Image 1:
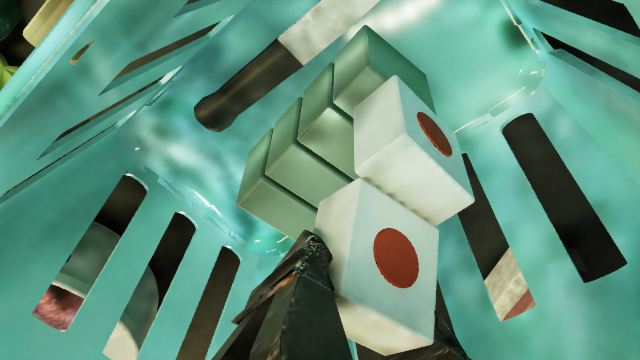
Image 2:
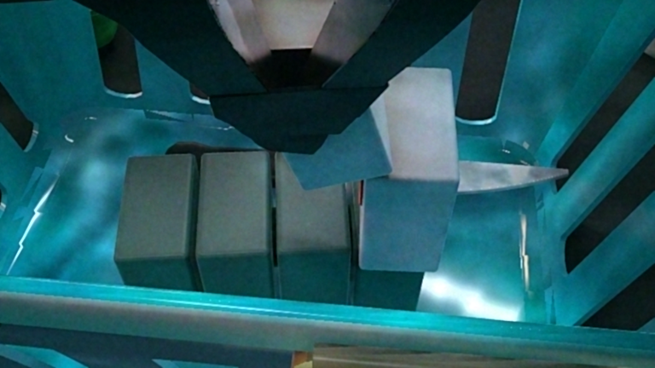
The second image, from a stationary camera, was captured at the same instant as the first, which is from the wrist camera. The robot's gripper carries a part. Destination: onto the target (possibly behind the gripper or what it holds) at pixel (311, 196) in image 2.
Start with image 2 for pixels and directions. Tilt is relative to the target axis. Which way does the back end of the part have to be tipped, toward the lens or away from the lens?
Away from the lens
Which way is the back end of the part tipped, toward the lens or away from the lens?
Toward the lens
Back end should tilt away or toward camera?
away
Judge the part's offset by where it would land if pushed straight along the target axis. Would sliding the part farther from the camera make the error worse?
No
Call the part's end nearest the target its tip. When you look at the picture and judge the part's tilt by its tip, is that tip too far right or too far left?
The tip is too far right.
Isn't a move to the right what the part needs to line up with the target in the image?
No
